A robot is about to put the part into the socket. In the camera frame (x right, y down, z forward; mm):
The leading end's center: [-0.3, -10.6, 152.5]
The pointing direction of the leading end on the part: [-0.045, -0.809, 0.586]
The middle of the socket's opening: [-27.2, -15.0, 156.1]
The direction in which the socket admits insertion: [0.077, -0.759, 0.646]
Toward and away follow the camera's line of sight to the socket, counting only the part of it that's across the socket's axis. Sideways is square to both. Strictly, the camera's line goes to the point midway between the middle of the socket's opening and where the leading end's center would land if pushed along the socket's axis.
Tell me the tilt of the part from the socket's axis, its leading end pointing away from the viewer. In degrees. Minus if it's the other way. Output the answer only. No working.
-3
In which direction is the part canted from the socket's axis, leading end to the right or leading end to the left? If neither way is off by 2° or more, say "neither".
left
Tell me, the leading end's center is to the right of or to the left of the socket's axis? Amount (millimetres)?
right, 26.8 mm
